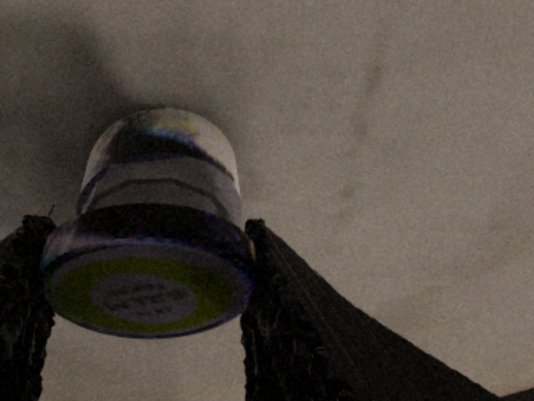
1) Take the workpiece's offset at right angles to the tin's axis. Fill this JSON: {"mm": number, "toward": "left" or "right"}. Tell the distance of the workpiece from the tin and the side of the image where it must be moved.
{"mm": 1.6, "toward": "right"}
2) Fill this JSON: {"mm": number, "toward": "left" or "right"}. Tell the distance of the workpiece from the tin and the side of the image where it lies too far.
{"mm": 1.6, "toward": "left"}
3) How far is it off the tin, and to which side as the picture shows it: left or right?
1.6 mm to the left
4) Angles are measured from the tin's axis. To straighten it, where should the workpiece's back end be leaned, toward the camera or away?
It should be leaned toward the camera.
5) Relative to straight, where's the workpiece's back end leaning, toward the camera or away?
It's leaning away from the camera.
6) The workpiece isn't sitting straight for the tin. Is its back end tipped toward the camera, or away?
Away
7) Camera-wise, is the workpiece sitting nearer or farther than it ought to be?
nearer
